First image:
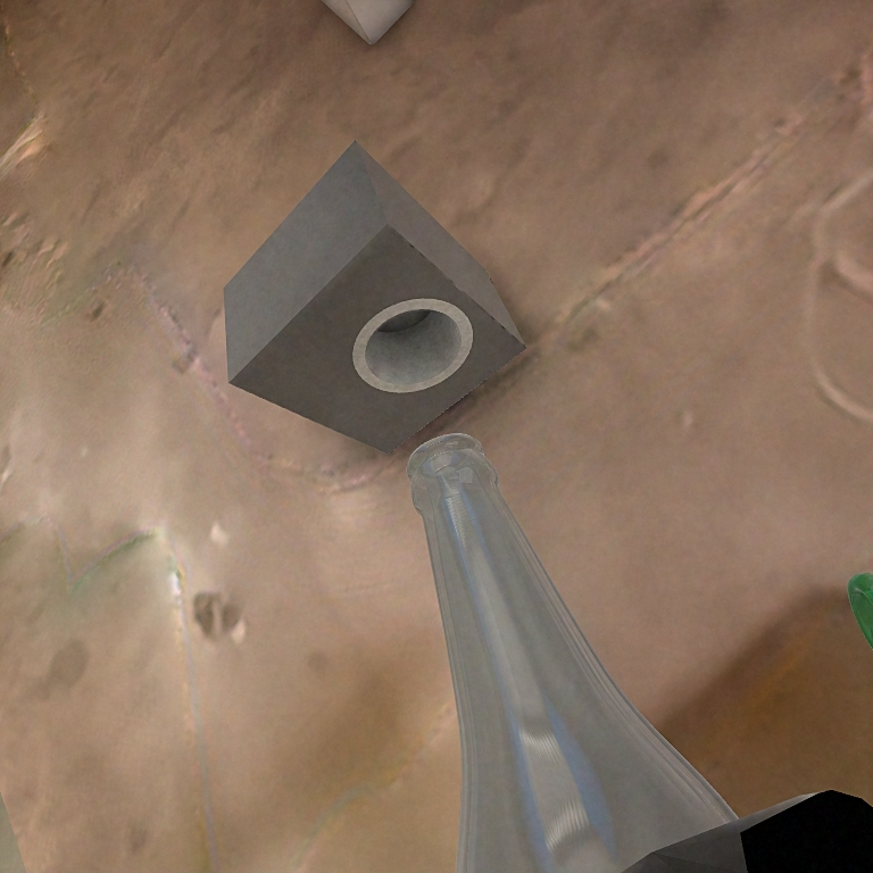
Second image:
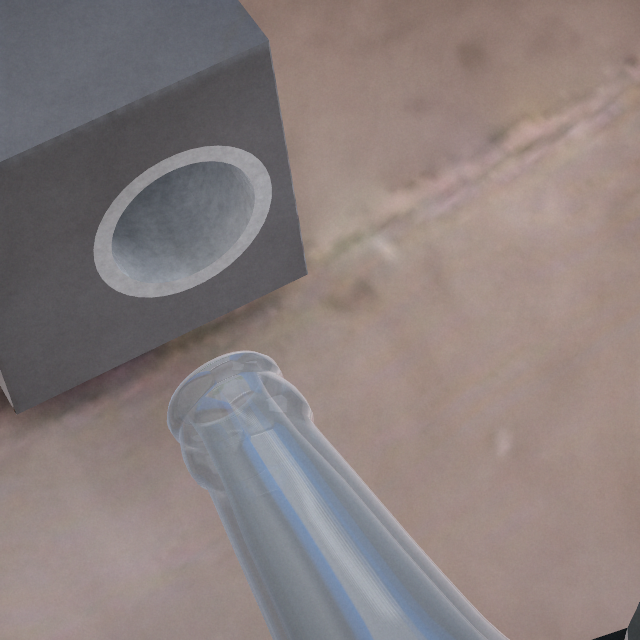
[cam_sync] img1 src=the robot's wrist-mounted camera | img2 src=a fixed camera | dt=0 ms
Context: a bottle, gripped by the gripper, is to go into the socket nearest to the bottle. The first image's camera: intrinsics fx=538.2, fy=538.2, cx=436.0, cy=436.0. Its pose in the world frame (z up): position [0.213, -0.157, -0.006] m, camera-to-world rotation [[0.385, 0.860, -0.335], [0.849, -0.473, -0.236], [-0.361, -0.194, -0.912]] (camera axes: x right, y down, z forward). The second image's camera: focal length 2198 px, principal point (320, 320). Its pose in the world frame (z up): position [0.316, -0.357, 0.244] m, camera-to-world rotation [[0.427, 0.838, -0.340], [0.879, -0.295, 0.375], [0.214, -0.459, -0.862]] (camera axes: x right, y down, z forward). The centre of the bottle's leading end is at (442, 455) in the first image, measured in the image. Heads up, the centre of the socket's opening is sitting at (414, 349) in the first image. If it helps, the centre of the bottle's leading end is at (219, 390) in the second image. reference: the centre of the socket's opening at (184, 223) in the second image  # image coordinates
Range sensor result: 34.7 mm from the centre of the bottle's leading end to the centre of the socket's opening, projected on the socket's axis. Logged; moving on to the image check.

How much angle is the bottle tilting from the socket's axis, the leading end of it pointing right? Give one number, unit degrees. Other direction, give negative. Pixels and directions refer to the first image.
-1
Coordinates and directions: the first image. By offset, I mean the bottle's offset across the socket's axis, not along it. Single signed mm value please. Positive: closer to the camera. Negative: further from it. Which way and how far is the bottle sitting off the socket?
-17.9
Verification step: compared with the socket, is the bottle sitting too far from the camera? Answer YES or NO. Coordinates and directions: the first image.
YES
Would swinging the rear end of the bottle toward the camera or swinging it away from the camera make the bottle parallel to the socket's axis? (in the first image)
toward
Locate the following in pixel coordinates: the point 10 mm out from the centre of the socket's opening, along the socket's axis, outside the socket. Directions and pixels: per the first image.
(421, 369)
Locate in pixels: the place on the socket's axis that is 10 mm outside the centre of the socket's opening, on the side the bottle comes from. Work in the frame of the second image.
(203, 252)
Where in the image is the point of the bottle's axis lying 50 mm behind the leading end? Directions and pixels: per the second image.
(328, 565)
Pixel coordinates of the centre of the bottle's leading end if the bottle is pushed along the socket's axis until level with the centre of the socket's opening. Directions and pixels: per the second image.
(150, 284)
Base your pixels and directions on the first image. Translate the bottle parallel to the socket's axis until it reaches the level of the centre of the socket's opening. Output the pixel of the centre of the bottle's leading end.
(418, 383)
